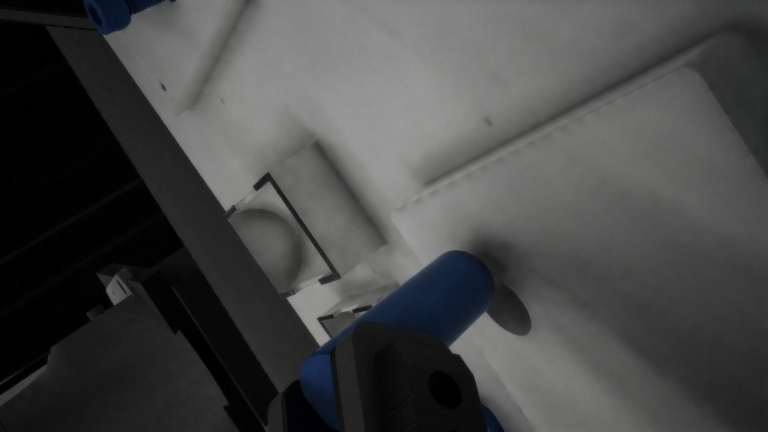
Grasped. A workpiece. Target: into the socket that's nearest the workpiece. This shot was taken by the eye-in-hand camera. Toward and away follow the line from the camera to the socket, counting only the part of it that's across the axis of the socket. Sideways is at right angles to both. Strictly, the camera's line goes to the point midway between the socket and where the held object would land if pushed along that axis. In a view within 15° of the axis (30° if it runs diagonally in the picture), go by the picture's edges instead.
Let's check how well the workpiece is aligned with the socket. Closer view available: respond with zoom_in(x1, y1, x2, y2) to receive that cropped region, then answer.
zoom_in(340, 130, 620, 410)
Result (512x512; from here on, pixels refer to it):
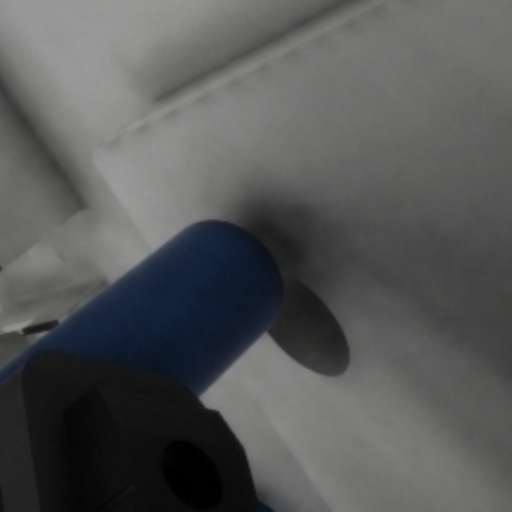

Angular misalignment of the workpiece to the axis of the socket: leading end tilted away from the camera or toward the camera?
Away

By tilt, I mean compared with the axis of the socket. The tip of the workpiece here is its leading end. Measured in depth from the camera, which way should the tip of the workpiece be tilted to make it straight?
Toward the camera

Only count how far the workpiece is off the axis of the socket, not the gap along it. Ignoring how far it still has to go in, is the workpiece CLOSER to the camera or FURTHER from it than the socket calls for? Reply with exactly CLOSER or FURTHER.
CLOSER

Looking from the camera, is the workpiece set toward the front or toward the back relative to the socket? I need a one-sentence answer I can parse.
It is set toward the front.

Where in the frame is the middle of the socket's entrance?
x=297, y=322

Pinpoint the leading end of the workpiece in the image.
x=225, y=279

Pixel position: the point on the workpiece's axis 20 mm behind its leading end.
x=147, y=347

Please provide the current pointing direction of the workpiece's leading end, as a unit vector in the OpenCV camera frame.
[0.52, -0.31, 0.80]

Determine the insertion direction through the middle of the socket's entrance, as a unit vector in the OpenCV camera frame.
[0.73, -0.53, 0.43]

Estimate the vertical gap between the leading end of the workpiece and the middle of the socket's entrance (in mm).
7.1 mm

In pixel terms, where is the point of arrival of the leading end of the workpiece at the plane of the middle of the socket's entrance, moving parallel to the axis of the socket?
x=263, y=246

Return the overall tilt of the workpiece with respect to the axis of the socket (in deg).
27.3°
